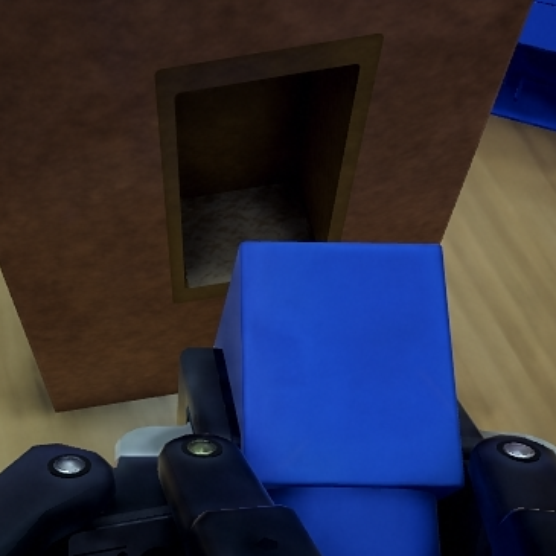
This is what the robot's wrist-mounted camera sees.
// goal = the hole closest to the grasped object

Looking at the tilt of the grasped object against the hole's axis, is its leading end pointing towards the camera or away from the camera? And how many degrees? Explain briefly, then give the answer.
If it were straight, the grasped object would be seen about 62° from end-on
It's seen about 69° from end-on
Its tail end leans 69 - 62 = 7° away from the camera, so its leading end points towards the camera
Answer: towards, 7°
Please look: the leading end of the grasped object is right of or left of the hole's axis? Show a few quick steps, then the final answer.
Leading end at (305, 314), hole at (259, 193)
Gap along the axis ≈ 29.8 mm
Pushed straight in, it lands at (272, 188)
Its miss has a component of 13.8 px right
Scale that way ≈ 5.04 px/mm
Offset = 13.8 / 5.04 = 2.7 mm
Answer: right
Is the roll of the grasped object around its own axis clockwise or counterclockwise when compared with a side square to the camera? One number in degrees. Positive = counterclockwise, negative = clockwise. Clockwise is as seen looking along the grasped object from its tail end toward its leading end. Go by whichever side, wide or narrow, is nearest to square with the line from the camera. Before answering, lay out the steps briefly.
Across its leading end, its midline runs from (221, 313) to (389, 316)
Square to the camera, that would run from (221, 319) to (392, 310)
So it's rolled about 11° clockwise
Answer: -11
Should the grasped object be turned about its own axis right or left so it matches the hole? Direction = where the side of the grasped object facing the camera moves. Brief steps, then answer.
Across its leading end, its midline runs from (221, 313) to (389, 316)
Matched to the hole, that would run from (221, 315) to (391, 314)
So it's rolled about 4° right
Answer: left
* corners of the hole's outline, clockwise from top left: (174, 93), (361, 62), (322, 266), (185, 288)
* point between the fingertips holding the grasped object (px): (302, 402)
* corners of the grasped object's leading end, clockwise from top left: (240, 240), (444, 243), (351, 367), (208, 365)
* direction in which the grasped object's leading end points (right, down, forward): [0.02, -0.95, 0.32]
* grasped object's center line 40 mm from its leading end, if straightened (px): (359, 520)
